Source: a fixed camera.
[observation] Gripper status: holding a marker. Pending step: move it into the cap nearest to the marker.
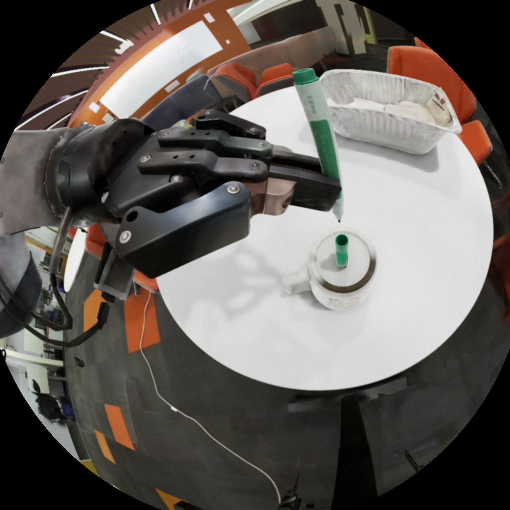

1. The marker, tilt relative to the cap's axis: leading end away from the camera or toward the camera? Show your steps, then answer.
If it were straight, the marker would be seen about 29° from end-on
It's seen about 36° from end-on
Its back end leans 36 - 29 = 7° away from the camera, so its leading end points toward the camera
Answer: toward
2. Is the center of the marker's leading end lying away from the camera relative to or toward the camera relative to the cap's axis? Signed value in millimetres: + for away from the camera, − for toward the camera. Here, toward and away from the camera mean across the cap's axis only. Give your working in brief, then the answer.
Leading end at (339, 222), cap at (341, 240)
Gap along the axis ≈ 15.3 mm
Pushed straight in, it lands at (339, 232)
Its miss has a component of 7.7 px away from the camera
Scale that way ≈ 1.17 px/mm
Offset = 7.7 / 1.17 = 6.6 mm
Answer: 6.6
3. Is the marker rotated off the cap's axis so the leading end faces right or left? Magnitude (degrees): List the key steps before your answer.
Leading end at (339, 222)
50 mm back along its center line: (330, 166)
If it were straight, that would be at (335, 174)
The difference has a component of 4.0 px left
At about 1.94 px/mm, that's 4.0 / 1.94 = 2.1 mm
Its back end leans asin(2.1 / 50) = 2° that way, so its leading end points right
Answer: 2° right
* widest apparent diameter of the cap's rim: 12 px
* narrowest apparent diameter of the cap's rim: 11 px
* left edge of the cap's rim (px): (335, 240)
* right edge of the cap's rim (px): (347, 240)
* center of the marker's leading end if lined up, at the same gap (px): (341, 231)
